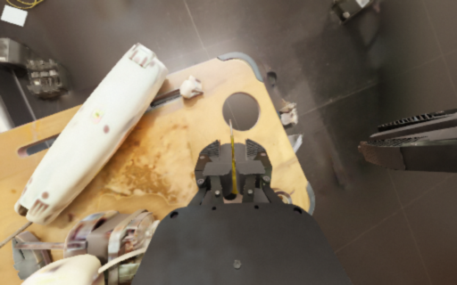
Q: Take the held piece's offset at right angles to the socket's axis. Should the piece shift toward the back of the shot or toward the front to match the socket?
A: Toward the front
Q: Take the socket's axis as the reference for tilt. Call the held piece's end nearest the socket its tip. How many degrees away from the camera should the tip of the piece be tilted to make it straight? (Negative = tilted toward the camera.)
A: -8°
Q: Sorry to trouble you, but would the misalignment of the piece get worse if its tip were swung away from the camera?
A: Yes
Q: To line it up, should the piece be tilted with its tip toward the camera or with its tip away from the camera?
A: Tilt it 8° with its tip toward the camera.
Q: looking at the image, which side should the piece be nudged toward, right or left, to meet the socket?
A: left
